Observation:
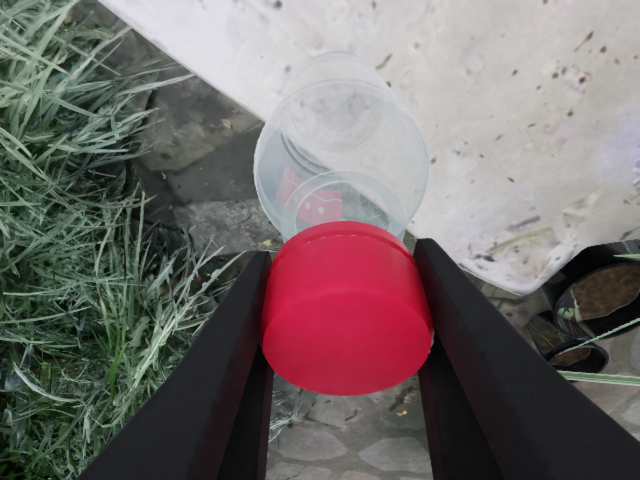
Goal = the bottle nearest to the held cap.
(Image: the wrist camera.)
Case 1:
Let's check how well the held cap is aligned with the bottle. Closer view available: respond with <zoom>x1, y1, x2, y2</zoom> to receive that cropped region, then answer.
<zoom>220, 200, 460, 440</zoom>
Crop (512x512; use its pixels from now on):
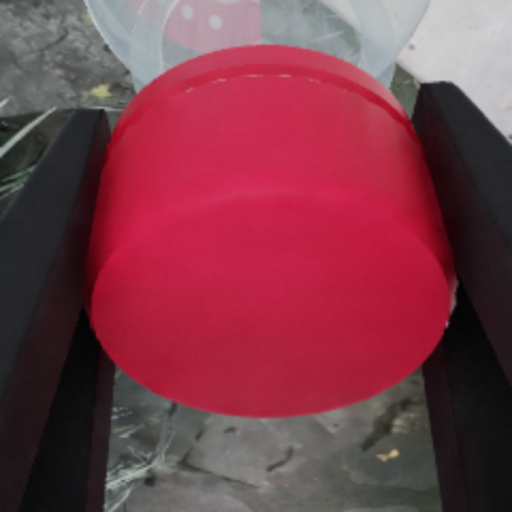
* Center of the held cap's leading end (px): (261,175)
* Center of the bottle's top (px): (264,140)
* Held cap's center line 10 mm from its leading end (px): (265,249)
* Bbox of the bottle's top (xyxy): [149, 37, 383, 226]
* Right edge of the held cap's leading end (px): (419,168)
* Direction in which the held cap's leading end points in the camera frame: [0.02, -0.58, 0.81]
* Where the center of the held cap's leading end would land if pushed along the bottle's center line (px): (260,146)
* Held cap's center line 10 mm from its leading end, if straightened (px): (264,244)
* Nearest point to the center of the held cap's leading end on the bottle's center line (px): (266,168)
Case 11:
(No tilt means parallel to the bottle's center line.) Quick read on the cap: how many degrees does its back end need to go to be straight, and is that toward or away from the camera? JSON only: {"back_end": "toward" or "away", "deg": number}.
{"back_end": "toward", "deg": 4}
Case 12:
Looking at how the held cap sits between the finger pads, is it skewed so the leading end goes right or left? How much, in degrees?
0°
